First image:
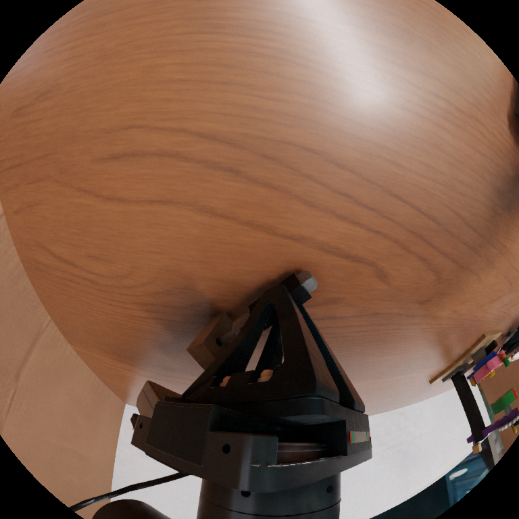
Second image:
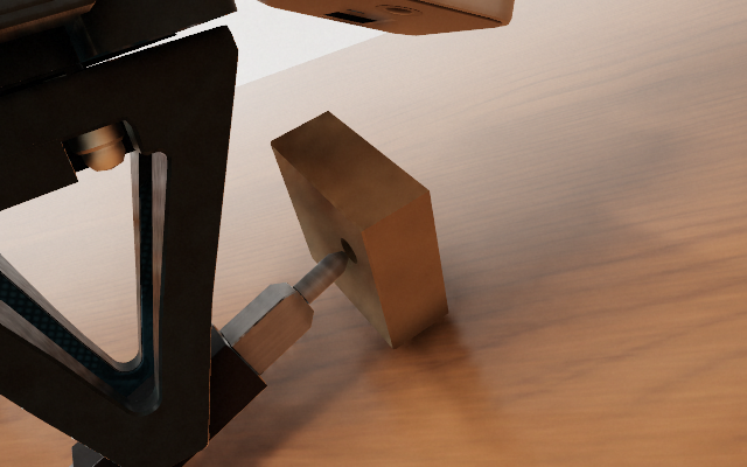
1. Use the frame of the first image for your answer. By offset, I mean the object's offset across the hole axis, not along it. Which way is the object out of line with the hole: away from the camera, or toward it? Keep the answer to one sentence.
It is out of line away from the camera.
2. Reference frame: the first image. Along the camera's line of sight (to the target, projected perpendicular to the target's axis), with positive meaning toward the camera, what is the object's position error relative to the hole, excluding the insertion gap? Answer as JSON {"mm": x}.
{"mm": -1.6}
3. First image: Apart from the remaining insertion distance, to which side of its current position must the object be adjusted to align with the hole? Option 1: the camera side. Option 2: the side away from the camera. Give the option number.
1
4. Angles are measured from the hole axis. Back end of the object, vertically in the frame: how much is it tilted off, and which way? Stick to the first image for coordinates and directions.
9°, up
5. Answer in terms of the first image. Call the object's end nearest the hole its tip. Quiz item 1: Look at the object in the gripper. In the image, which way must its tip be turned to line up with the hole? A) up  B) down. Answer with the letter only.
A
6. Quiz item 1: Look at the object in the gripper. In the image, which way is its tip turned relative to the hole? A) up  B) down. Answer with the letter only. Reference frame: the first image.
B
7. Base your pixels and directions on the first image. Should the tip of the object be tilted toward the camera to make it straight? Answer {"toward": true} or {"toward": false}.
{"toward": false}
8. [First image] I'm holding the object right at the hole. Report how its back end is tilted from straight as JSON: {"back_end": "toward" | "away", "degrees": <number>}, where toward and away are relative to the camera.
{"back_end": "away", "degrees": 7}
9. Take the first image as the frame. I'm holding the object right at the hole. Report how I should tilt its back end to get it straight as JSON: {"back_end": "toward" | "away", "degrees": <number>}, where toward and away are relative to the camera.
{"back_end": "toward", "degrees": 7}
